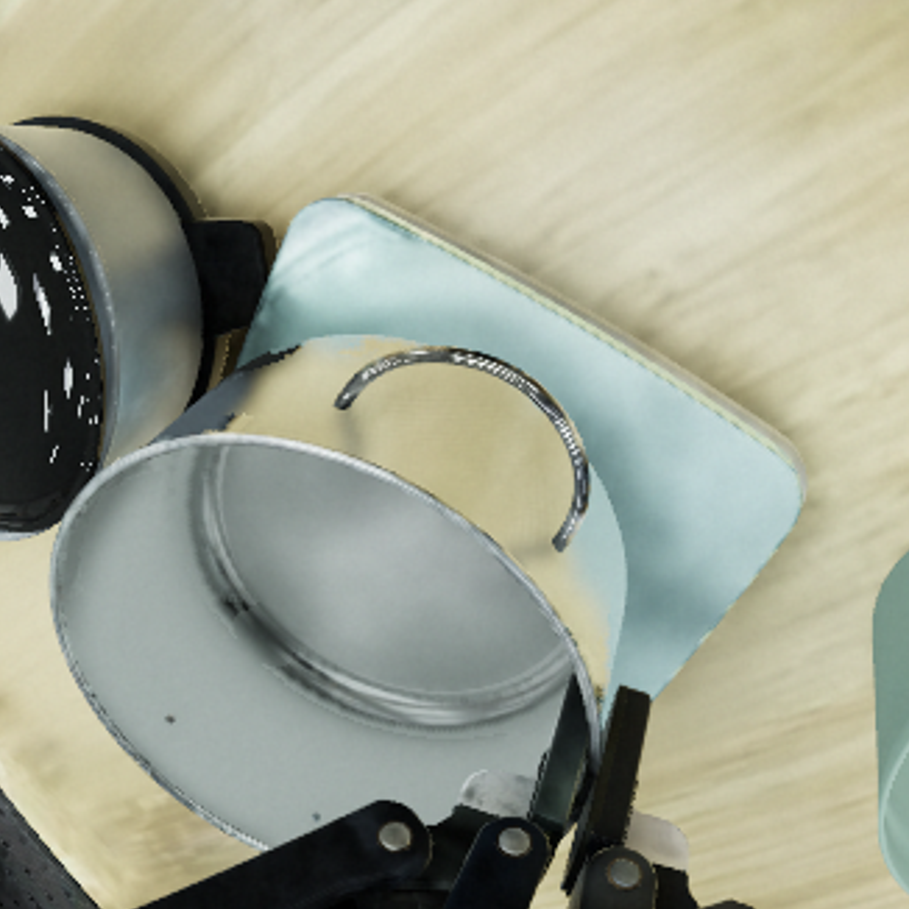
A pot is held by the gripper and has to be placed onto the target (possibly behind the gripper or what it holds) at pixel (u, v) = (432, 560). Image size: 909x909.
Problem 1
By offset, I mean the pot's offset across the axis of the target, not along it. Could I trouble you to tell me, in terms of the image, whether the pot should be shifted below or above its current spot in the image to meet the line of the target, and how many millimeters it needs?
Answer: Below, 13 mm

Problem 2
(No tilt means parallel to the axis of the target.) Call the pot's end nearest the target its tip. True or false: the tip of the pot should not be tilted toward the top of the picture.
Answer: True

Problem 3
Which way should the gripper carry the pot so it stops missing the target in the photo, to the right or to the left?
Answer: It should carry it to the right.

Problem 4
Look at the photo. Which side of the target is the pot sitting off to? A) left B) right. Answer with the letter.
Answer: A
